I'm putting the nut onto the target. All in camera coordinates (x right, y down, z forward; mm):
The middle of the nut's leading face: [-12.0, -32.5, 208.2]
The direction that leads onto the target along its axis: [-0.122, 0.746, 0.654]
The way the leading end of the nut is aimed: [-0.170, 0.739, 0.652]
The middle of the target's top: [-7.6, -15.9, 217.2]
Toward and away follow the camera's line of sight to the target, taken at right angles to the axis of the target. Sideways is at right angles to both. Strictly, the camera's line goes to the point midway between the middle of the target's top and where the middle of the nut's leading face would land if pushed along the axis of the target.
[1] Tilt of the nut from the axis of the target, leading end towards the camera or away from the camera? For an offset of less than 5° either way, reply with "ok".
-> ok
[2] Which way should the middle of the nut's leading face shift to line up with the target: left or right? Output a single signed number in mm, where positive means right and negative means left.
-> 6.7
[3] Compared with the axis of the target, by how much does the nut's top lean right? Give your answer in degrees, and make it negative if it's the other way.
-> 3
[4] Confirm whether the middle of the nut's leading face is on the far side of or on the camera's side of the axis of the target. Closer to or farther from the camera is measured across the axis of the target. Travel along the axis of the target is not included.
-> far side
